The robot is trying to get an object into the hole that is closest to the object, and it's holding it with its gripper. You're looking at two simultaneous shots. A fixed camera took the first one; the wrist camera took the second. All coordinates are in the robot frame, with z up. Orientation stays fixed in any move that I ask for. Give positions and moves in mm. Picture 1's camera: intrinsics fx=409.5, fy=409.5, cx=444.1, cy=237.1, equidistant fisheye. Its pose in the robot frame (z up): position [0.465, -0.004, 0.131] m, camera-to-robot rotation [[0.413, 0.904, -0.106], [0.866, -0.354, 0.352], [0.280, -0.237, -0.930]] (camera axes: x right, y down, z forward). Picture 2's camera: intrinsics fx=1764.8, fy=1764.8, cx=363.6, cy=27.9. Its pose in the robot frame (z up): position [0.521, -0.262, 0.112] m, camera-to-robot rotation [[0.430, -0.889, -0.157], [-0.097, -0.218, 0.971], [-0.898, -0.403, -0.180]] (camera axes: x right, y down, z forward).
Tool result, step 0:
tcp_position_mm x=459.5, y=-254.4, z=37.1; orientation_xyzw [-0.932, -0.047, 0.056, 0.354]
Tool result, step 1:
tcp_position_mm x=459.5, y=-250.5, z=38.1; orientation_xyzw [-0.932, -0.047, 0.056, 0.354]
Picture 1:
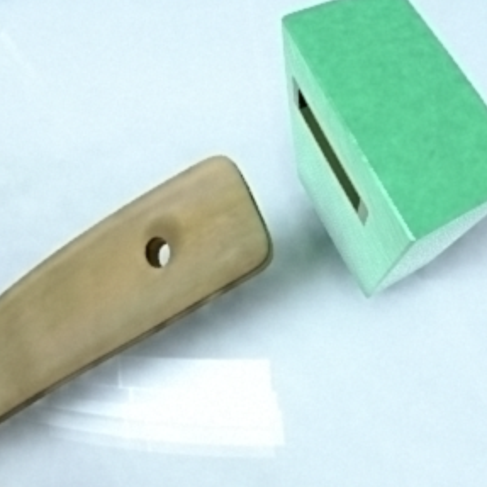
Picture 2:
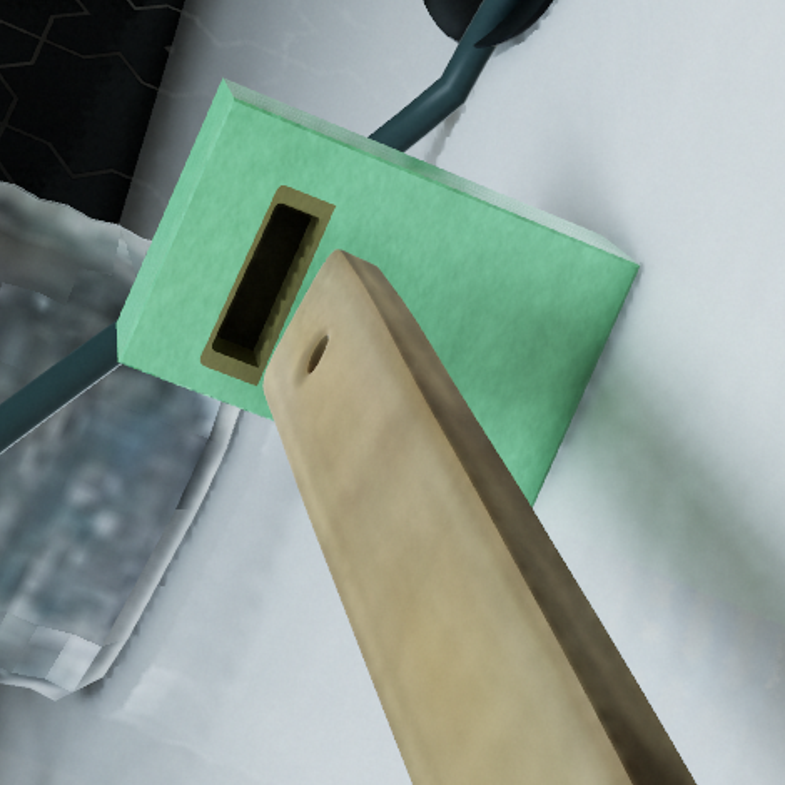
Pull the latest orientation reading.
[-0.932, -0.047, 0.056, 0.354]
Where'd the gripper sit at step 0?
x=459.5, y=-254.4, z=37.1
